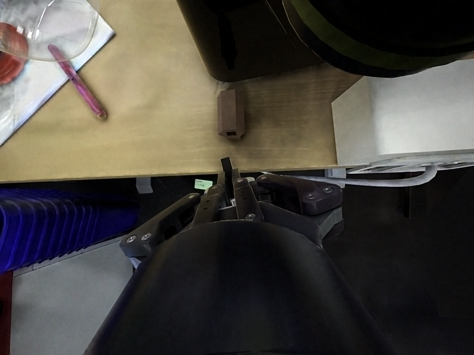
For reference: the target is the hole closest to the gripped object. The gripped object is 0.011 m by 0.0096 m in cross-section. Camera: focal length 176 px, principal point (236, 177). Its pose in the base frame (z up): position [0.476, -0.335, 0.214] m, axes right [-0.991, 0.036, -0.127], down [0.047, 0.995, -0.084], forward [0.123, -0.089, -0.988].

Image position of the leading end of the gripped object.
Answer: (225, 158)
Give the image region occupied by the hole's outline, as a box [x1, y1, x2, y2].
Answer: [225, 131, 236, 135]
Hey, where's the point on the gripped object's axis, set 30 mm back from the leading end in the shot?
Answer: (232, 185)
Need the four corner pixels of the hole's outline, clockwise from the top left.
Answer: (225, 132), (235, 131), (236, 135), (227, 135)
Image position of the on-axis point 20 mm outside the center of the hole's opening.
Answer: (231, 151)
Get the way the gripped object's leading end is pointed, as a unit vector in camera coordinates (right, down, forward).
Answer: [-0.25, -0.95, 0.16]
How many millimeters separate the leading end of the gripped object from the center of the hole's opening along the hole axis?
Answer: 29.6 mm
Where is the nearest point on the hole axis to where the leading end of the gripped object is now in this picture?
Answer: (232, 159)
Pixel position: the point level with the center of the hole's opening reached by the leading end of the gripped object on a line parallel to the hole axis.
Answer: (224, 132)
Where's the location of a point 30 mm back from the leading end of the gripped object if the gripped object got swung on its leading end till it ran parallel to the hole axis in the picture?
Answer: (226, 187)
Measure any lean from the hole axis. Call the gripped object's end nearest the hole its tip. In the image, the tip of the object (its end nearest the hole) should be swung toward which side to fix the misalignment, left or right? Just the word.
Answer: right
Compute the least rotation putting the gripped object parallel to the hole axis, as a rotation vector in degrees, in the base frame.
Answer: [-3, 0, -13]
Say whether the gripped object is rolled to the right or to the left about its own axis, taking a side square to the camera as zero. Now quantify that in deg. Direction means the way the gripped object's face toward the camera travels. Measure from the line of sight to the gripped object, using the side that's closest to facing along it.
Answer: Hard to tell from this view: somewhere between 34 degrees left and 11 degrees right. I'd look again from closer, or from another side.
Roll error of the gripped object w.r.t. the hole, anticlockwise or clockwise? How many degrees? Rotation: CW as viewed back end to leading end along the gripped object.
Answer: Unclear from this view: probably between 28 degrees clockwise and 17 degrees anticlockwise. A closer look or another angle would help.
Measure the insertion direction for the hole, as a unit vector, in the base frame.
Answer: [0.00, -1.00, 0.00]
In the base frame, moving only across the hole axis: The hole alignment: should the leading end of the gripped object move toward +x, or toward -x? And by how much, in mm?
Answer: -x, 6.1 mm
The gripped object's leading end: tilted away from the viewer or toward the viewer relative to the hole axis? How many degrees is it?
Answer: Away, 5 degrees
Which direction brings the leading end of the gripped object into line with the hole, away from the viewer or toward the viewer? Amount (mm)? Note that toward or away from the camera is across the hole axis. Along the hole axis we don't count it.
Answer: Can't tell exactly from this view: probably between 3.0 mm toward and 12.0 mm away. I'd look again from closer, or from another side.
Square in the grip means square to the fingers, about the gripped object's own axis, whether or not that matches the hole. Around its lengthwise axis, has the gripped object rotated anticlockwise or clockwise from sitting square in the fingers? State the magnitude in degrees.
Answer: Unclear from this view: probably between 18 degrees clockwise and 27 degrees anticlockwise. I'd look again from closer, or from another side.
